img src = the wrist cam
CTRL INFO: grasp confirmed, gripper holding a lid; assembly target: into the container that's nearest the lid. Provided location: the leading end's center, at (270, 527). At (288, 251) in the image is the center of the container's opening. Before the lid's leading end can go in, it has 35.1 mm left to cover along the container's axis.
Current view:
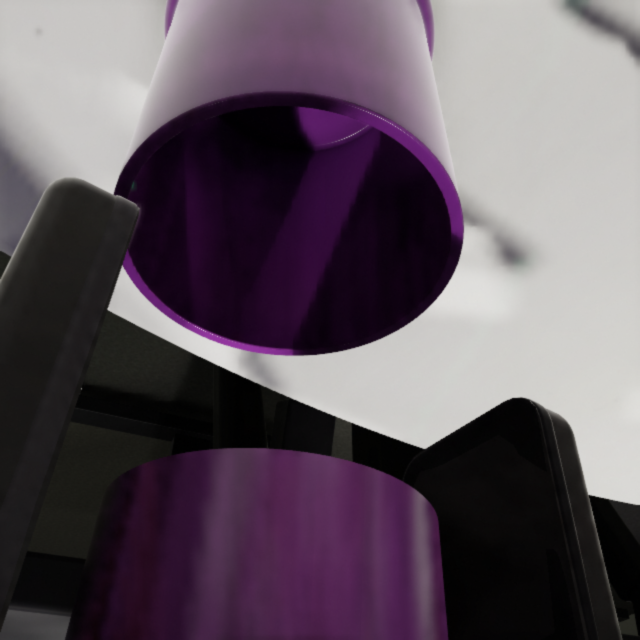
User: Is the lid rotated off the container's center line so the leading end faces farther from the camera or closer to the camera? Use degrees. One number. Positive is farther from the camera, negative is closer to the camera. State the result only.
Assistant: -1

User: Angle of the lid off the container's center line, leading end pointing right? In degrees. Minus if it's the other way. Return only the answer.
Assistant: 1

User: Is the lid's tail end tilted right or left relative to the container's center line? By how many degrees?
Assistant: left, 1 degree
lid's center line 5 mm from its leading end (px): (265, 586)
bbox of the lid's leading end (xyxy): [101, 448, 437, 581]
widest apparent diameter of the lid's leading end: 337 px
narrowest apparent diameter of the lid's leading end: 131 px
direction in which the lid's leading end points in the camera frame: [0.03, -0.77, 0.63]
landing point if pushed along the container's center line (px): (287, 250)
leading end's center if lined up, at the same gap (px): (272, 528)
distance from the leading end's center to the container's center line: 0.0 cm
